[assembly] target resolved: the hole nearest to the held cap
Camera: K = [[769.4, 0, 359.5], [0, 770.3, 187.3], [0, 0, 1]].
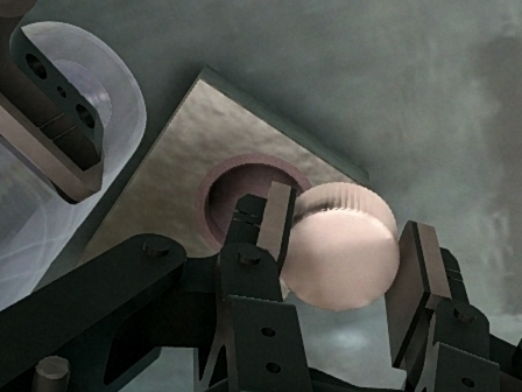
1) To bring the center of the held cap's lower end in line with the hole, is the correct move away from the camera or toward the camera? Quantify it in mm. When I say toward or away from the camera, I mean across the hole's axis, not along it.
21 mm away

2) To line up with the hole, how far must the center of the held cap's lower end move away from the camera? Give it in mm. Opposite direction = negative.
+21

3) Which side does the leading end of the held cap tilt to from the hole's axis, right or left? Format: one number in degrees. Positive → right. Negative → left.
0
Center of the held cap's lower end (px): (339, 231)
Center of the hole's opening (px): (256, 212)
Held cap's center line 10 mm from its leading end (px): (338, 250)
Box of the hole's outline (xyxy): [204, 163, 308, 258]
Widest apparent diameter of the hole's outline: 105 px
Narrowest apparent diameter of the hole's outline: 95 px
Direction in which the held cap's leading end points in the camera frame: [-0.01, -0.46, 0.89]
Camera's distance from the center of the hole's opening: 27.0 cm
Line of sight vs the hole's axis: 24 deg
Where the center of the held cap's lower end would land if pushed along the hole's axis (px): (339, 165)
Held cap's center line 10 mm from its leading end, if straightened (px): (339, 247)
